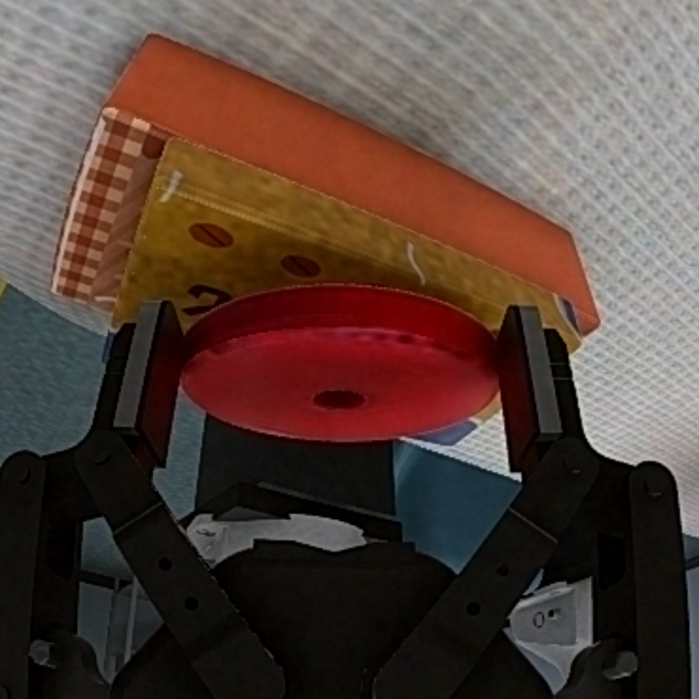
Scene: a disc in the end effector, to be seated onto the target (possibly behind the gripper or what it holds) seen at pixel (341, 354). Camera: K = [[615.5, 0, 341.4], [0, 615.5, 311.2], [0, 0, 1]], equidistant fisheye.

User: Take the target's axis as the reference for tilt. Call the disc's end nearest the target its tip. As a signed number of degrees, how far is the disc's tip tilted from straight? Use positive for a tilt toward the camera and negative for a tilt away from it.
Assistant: +11.5°

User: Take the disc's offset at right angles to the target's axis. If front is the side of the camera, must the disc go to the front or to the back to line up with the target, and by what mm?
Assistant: To the back, 18.2 mm.

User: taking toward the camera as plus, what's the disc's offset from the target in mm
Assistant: +18.2 mm

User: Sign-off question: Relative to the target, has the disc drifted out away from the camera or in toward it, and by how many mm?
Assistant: In toward the camera, 18.2 mm
